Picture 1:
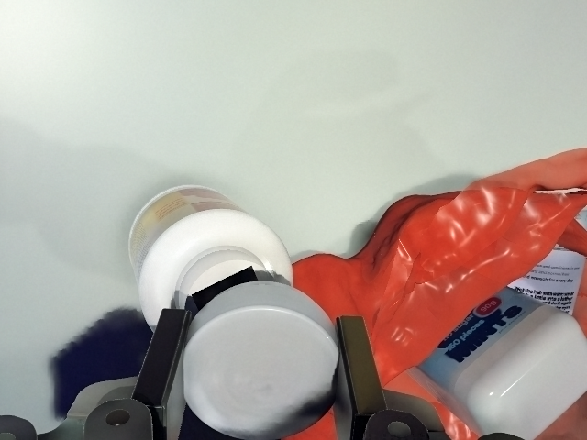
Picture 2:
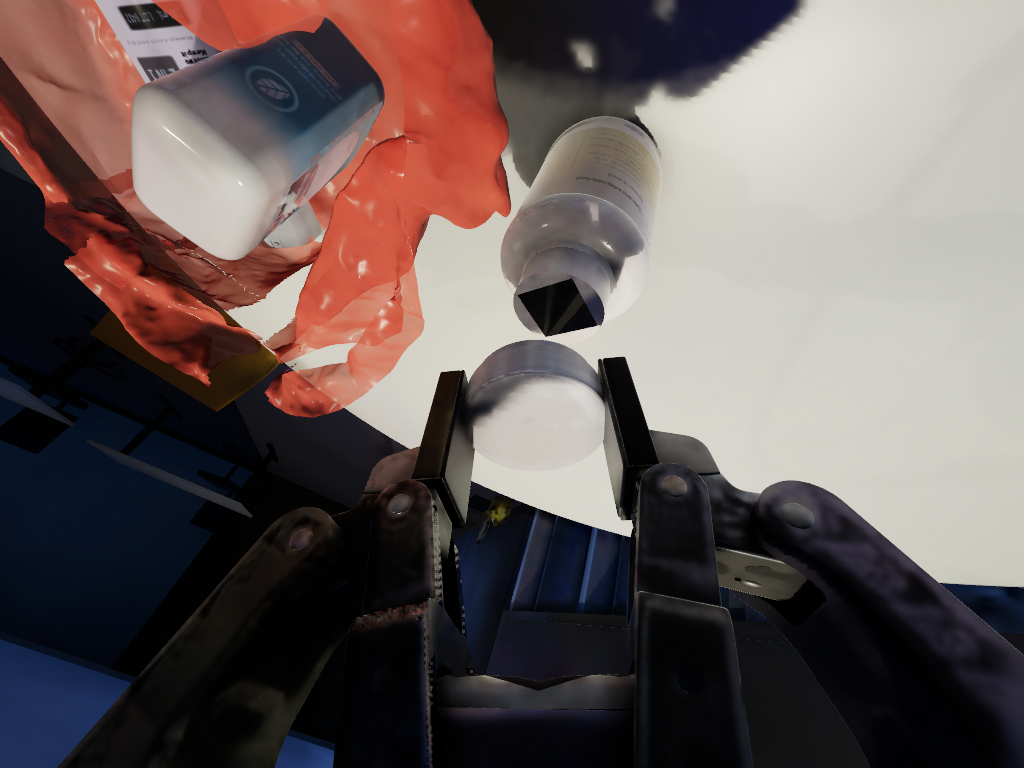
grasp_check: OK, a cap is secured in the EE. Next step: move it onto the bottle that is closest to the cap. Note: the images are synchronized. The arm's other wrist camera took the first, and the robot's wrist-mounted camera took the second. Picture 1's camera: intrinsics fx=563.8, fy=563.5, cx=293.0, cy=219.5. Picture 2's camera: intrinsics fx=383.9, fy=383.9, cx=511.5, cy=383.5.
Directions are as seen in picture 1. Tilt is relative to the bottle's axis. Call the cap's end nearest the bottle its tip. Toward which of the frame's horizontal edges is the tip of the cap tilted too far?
Toward the top edge
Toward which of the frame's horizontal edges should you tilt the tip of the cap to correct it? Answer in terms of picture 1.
Toward the bottom edge
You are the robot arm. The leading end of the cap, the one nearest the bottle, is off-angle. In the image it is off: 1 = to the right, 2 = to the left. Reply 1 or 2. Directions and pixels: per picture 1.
1
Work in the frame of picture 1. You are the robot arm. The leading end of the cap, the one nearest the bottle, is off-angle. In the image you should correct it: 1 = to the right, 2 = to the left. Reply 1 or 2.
2
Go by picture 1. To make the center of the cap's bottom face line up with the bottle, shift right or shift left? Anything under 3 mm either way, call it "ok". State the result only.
ok
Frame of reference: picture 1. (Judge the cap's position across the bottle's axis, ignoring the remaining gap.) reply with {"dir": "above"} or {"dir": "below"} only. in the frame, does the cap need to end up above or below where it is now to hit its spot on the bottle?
{"dir": "below"}
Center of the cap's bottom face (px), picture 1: (262, 341)
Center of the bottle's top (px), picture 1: (234, 307)
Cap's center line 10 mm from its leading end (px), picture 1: (261, 364)
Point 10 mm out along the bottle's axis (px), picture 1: (241, 319)
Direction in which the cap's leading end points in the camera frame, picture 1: [-0.04, -0.38, 0.92]
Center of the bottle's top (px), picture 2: (557, 310)
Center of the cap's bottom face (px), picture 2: (534, 389)
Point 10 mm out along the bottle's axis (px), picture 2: (550, 330)
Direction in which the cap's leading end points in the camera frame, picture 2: [0.04, -0.66, 0.75]
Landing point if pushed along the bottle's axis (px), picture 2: (558, 315)
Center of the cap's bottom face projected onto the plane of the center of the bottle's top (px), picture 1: (233, 300)
